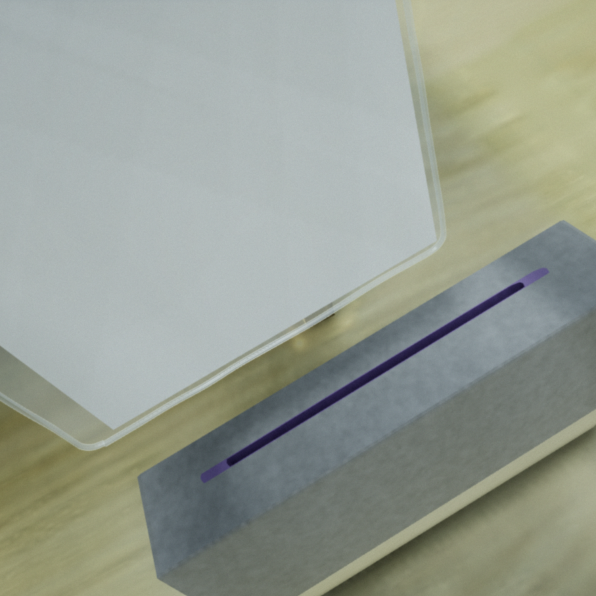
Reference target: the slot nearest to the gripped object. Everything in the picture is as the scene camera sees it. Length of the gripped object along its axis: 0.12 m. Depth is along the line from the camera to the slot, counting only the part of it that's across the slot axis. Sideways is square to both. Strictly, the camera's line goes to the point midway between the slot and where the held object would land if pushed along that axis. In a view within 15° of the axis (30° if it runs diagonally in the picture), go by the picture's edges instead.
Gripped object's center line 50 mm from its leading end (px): (121, 115)
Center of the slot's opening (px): (377, 371)
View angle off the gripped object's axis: 39°
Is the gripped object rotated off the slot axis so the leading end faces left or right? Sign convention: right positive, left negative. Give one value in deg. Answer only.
-1
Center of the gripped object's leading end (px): (274, 347)
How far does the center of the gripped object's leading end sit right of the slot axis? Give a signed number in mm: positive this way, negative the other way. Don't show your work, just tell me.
-15.7
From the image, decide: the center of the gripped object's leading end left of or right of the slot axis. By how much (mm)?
Left, 15.7 mm
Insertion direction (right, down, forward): [0.34, 0.64, 0.69]
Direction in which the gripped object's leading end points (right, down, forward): [0.29, 0.57, 0.77]
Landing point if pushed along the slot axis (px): (321, 419)
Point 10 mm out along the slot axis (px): (364, 344)
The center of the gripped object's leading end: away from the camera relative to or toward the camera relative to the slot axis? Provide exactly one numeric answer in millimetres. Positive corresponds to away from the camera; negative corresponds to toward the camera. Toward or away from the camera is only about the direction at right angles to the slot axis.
-3.9
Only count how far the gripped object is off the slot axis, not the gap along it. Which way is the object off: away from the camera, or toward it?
toward
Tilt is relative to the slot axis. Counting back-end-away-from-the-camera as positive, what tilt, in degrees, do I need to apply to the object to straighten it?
6 degrees
